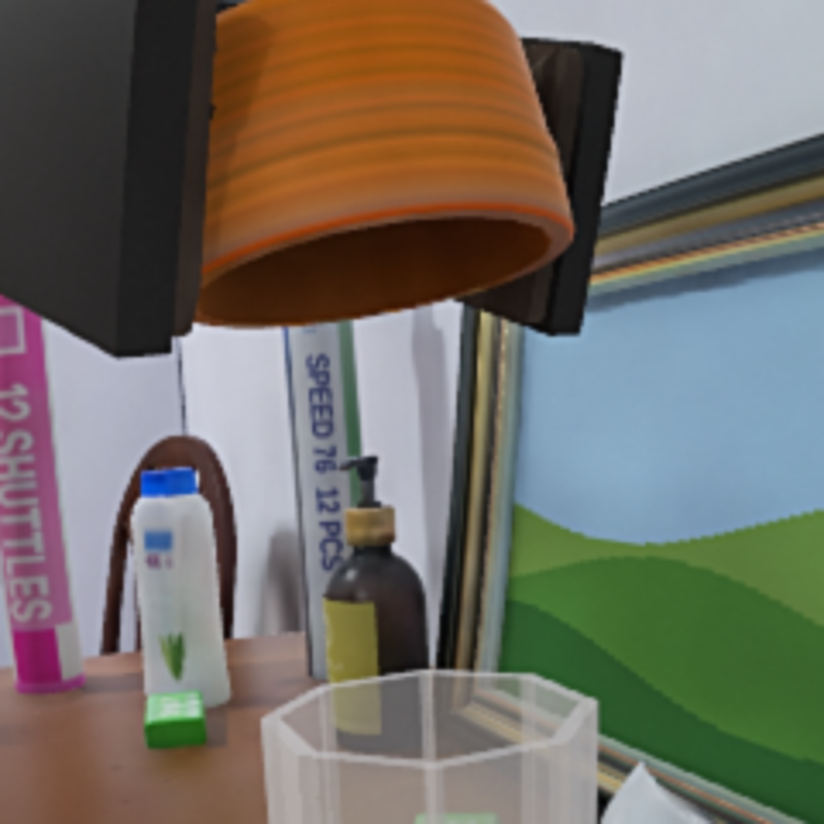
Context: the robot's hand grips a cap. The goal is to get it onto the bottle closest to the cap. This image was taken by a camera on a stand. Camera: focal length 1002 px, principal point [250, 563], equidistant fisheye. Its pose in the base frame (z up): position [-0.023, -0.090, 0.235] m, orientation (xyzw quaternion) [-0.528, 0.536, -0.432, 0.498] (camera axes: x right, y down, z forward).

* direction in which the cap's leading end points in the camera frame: [0.17, 0.99, 0.03]
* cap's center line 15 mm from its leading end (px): [337, 103]
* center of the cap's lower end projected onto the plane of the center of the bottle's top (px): [401, 705]
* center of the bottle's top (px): [429, 711]
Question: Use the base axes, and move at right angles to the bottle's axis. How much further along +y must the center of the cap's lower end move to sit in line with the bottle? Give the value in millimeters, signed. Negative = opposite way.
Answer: -2.0
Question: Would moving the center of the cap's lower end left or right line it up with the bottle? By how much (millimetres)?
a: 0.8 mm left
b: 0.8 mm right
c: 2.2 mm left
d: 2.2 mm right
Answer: d
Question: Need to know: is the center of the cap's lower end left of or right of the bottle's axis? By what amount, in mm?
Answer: left, 2.2 mm
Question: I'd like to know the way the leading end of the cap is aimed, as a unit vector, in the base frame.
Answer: [-0.10, -0.10, -0.99]
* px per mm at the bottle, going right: 12.7
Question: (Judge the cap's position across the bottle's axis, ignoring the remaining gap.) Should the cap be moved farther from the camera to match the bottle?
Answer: No
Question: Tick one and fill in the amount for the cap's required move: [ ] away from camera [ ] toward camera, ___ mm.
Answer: Toward camera, 2.0 mm
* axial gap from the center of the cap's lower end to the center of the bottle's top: 33.8 mm
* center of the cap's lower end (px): [373, 277]
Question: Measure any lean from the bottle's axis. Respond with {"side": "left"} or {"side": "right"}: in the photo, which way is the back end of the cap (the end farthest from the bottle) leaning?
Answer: {"side": "left"}
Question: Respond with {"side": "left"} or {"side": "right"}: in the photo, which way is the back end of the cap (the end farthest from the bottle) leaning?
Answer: {"side": "left"}
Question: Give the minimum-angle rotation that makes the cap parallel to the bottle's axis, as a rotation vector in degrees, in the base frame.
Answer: [6, -6, 0]
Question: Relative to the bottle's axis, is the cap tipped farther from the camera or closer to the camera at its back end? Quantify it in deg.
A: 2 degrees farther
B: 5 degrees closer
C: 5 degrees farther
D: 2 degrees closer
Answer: C
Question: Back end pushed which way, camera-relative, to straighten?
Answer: Toward the camera.
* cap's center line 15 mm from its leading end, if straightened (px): [356, 94]
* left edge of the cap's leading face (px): [174, 316]
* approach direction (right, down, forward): [0.08, 0.99, 0.13]
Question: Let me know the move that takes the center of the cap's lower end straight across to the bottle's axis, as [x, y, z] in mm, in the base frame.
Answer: [-2.2, -2.0, 0.0]
